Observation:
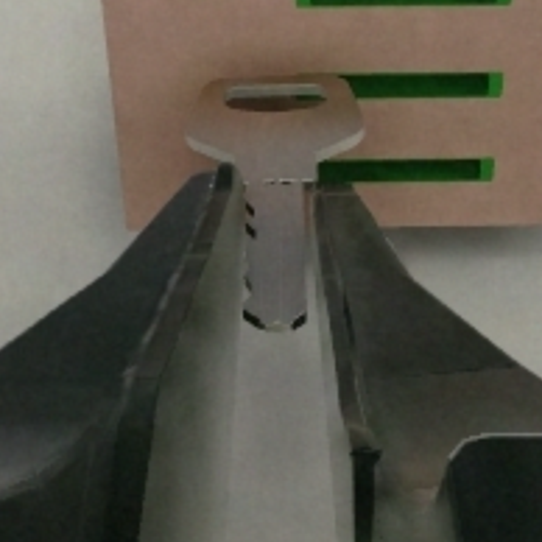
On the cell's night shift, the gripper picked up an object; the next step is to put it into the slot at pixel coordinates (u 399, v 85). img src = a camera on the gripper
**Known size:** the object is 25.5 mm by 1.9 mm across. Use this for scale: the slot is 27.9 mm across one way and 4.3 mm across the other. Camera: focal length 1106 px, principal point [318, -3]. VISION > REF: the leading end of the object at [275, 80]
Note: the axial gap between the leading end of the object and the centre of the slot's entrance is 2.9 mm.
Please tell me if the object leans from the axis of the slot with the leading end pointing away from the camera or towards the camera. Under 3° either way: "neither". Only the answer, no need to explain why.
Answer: neither
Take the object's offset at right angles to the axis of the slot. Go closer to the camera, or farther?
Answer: Farther.
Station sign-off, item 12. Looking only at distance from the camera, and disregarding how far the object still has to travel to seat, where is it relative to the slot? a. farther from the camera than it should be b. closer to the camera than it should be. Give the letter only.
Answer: b
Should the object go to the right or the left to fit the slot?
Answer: It should go to the right.
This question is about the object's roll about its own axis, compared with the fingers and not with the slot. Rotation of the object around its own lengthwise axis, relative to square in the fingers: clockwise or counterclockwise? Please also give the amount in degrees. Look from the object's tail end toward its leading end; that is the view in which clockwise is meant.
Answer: Clockwise, 0.8°
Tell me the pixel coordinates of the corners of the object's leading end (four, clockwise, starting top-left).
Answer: [206, 77], [344, 73], [344, 83], [207, 88]
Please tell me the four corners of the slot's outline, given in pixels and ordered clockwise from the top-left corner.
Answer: [310, 75], [490, 73], [487, 96], [310, 98]
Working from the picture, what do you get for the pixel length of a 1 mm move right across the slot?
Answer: 6.4
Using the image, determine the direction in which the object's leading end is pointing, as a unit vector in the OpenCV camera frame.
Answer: [-0.03, -0.48, 0.88]
